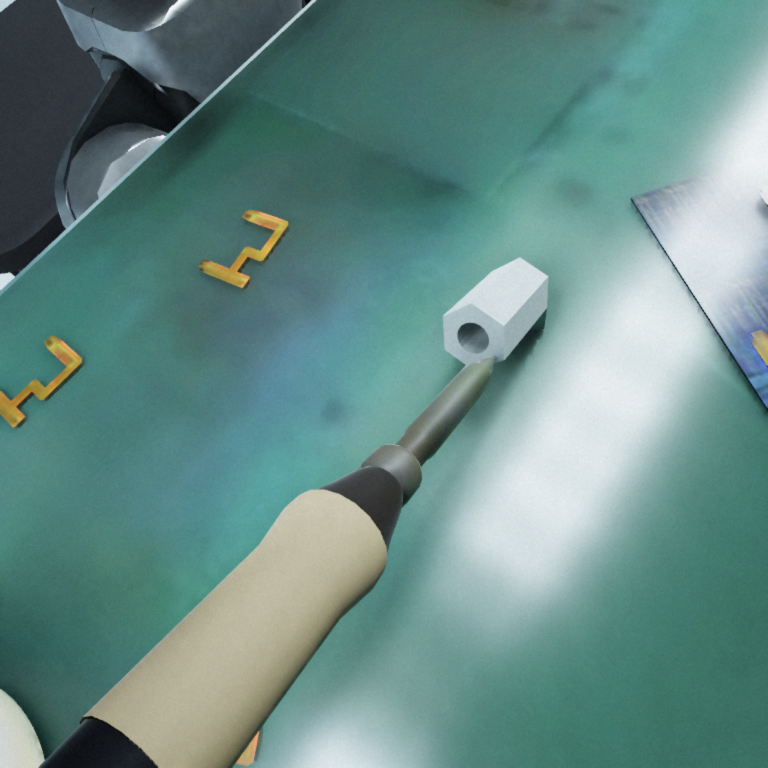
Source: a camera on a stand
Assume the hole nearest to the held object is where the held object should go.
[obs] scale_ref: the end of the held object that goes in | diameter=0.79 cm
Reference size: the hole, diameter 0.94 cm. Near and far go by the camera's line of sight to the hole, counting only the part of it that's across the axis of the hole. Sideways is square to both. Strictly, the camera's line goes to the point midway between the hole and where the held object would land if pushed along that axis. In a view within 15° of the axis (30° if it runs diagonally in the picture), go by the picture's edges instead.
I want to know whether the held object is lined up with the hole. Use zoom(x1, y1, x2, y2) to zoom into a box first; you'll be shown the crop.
zoom(440, 300, 570, 430)
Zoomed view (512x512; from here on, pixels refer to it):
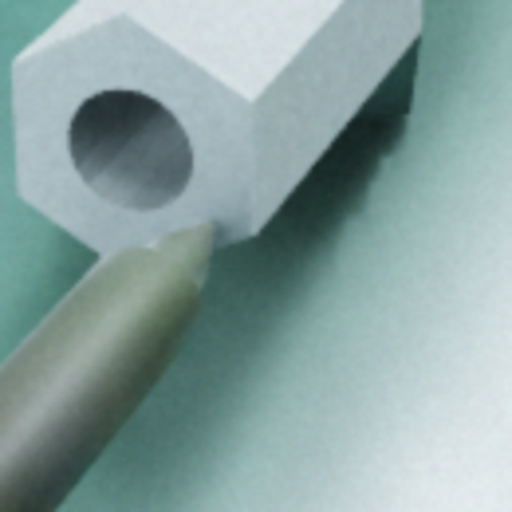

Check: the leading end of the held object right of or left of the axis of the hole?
right

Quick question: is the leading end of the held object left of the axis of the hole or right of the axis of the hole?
right

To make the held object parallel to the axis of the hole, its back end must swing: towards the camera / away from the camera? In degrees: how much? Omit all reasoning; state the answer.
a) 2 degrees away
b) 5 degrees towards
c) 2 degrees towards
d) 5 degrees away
d

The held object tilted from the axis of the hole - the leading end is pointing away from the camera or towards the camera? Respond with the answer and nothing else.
away
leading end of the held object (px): [205, 229]
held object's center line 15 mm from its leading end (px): [126, 322]
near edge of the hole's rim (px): [167, 107]
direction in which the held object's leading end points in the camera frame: [0.48, -0.43, 0.77]
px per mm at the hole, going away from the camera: 11.7
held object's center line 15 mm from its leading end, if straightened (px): [117, 334]
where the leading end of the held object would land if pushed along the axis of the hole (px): [219, 213]
